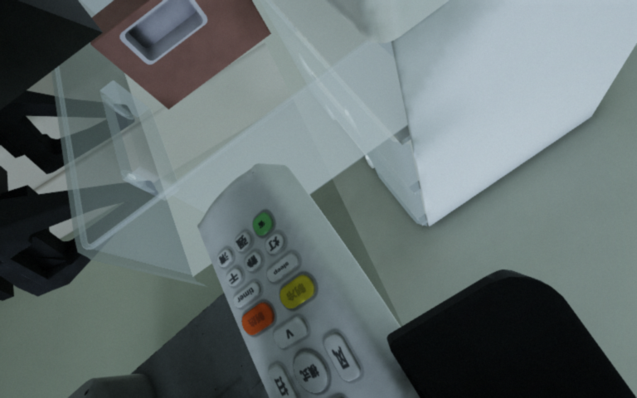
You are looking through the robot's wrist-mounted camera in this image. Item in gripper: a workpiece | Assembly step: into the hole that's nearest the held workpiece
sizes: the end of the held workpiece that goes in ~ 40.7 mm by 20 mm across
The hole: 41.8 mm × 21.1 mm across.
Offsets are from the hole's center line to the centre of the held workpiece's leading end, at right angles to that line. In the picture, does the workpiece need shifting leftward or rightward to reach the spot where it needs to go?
It needs shifting rightward.
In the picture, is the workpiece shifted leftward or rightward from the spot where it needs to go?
It's shifted leftward.
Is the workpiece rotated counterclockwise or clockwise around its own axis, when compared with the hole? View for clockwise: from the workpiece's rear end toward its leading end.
Counterclockwise
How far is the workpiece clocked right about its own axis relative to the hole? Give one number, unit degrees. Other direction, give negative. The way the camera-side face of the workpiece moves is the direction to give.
-24
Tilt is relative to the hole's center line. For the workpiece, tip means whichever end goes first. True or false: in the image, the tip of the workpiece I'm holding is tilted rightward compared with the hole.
False
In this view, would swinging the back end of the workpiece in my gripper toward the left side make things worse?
No
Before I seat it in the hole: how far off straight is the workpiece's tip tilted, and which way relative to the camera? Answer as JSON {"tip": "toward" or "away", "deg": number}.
{"tip": "toward", "deg": 14}
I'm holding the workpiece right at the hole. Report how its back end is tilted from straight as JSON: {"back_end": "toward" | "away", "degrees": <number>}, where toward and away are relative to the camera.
{"back_end": "away", "degrees": 14}
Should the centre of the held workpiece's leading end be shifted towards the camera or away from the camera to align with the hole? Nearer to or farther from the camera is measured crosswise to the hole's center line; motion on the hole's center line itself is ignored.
Away
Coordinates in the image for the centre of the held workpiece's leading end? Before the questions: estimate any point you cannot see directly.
(239, 190)
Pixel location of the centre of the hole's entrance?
(165, 28)
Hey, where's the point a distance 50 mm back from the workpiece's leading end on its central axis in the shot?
(305, 312)
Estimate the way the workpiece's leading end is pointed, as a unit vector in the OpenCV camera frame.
[-0.50, -0.82, 0.27]
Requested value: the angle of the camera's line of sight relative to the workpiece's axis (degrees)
66 deg
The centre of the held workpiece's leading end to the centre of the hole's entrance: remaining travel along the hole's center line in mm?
133.7 mm
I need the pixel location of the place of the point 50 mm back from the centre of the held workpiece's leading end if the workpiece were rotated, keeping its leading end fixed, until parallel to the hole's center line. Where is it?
(295, 311)
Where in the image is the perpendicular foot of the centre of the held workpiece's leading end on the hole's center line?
(244, 196)
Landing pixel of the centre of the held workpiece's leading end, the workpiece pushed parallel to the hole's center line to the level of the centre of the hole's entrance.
(159, 20)
